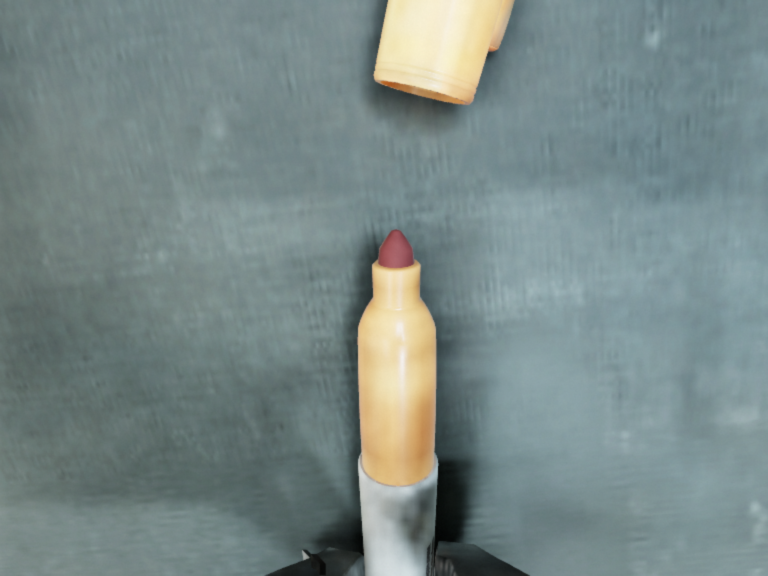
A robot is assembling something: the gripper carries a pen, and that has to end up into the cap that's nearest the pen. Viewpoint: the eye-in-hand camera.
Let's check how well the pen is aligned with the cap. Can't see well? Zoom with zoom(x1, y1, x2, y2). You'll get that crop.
zoom(210, 0, 630, 420)
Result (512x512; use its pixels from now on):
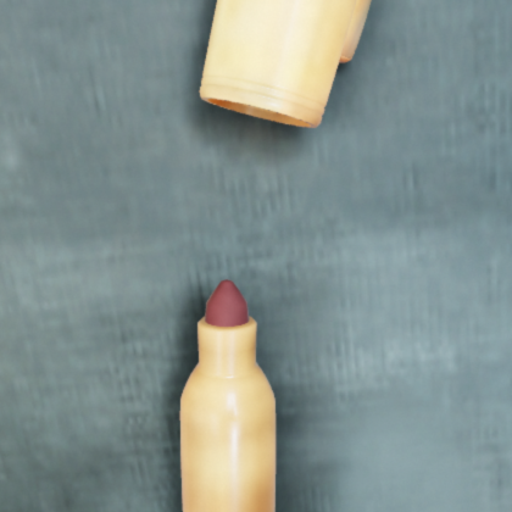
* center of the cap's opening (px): (258, 112)
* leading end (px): (226, 279)
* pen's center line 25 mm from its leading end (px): (228, 481)
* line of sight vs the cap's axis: 85 deg
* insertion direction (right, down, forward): [0.23, -0.93, -0.30]
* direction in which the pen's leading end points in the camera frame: [-0.02, -0.94, -0.35]
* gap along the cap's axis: 17.1 mm
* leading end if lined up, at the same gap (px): (220, 269)
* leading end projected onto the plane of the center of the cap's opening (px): (268, 111)
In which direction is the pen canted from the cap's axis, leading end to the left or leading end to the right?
left
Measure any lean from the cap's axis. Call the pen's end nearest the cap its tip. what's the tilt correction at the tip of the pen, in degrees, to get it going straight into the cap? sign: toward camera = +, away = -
-4°
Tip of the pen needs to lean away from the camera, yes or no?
Yes
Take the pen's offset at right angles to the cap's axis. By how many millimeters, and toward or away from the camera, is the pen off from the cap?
4.7 mm toward the camera.
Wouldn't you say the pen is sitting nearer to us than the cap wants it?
Yes
